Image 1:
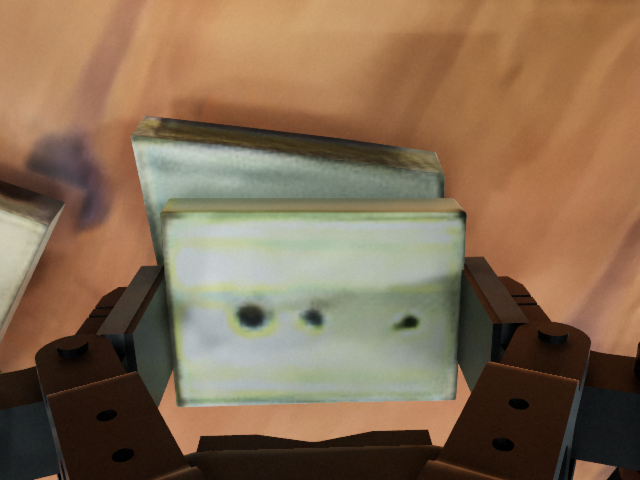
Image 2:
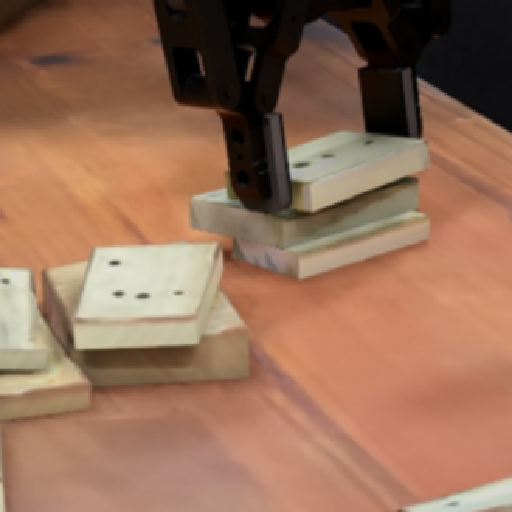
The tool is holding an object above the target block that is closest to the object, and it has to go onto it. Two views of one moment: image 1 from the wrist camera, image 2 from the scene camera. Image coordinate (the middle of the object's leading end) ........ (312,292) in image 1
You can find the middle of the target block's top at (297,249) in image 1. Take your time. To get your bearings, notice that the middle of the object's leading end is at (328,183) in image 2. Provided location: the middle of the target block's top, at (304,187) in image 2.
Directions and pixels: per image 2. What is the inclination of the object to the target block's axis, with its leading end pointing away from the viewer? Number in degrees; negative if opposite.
-2.4
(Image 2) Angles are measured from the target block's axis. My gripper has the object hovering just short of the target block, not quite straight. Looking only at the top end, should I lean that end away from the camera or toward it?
Toward the camera.
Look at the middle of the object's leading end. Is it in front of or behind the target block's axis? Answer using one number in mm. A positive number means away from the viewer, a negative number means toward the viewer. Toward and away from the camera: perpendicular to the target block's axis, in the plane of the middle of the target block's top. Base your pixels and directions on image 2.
-4.8
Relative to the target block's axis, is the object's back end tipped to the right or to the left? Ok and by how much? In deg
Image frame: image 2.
Left, 3.9°
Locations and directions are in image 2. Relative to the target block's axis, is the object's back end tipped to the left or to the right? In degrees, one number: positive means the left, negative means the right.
+3.9
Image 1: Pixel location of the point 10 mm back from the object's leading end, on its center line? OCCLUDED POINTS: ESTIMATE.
(312,311)
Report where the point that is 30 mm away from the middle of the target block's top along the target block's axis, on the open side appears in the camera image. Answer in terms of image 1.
(297,316)
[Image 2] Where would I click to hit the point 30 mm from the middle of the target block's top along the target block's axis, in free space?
(300,112)
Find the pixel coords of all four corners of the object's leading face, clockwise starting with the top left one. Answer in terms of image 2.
(225,199), (343,156), (431,167), (312,212)
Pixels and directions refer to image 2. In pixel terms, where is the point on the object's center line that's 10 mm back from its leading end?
(325,158)
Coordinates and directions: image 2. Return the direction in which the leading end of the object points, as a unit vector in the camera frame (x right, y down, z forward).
[0.13, 0.94, 0.31]
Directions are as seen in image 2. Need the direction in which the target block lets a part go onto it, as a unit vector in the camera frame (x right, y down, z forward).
[0.06, 0.94, 0.35]
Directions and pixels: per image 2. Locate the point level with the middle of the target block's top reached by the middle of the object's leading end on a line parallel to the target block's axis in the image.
(329,189)
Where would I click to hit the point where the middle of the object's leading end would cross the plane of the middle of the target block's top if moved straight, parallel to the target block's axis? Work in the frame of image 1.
(312,287)
